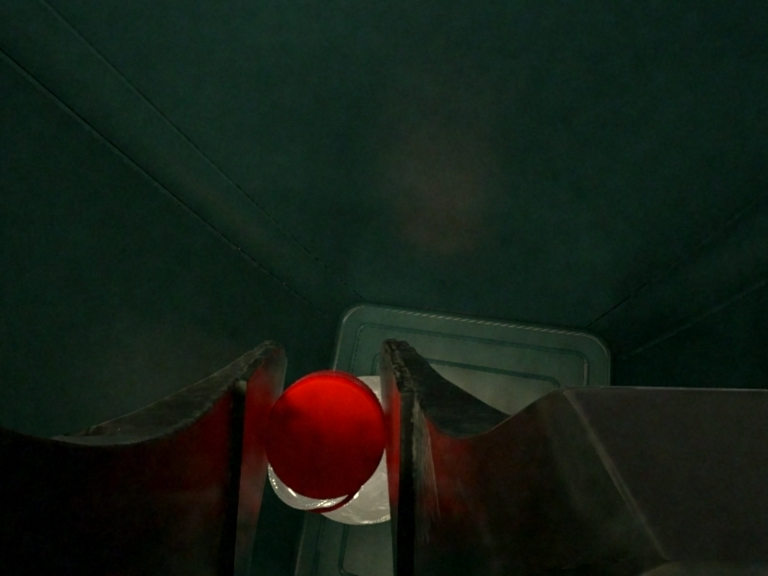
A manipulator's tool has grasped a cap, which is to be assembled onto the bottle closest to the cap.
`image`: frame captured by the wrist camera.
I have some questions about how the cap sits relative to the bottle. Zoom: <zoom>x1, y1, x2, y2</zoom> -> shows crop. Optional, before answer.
<zoom>230, 290, 480, 540</zoom>
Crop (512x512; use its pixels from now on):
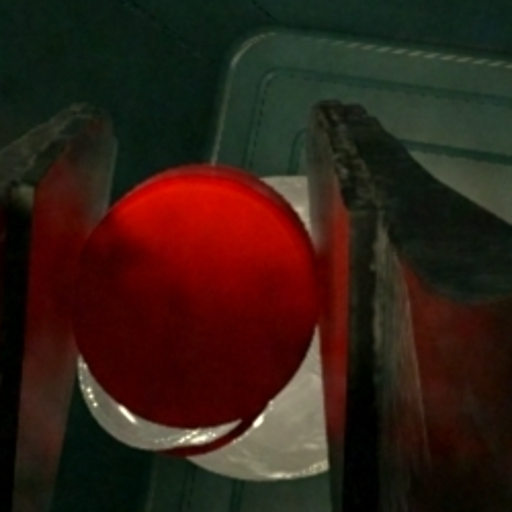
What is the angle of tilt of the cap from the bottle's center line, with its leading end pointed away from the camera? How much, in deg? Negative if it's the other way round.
11.6
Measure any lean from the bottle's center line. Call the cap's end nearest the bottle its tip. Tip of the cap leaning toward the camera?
No
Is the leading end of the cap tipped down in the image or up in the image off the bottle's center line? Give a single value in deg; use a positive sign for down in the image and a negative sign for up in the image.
-12.0
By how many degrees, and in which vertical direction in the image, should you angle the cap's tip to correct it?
12.0° down
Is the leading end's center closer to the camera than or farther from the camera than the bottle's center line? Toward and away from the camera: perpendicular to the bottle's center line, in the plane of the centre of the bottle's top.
closer
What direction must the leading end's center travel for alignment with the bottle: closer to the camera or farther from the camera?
farther
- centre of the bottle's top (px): [154, 359]
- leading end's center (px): [204, 280]
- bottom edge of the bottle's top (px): [166, 450]
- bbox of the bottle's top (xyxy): [77, 273, 233, 450]
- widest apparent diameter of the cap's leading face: 237 px
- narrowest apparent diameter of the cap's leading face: 230 px
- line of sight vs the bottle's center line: 22.2°
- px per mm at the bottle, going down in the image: 7.1
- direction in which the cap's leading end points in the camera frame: [-0.02, 0.09, 1.00]
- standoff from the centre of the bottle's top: 12 mm
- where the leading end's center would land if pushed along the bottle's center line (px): [230, 278]
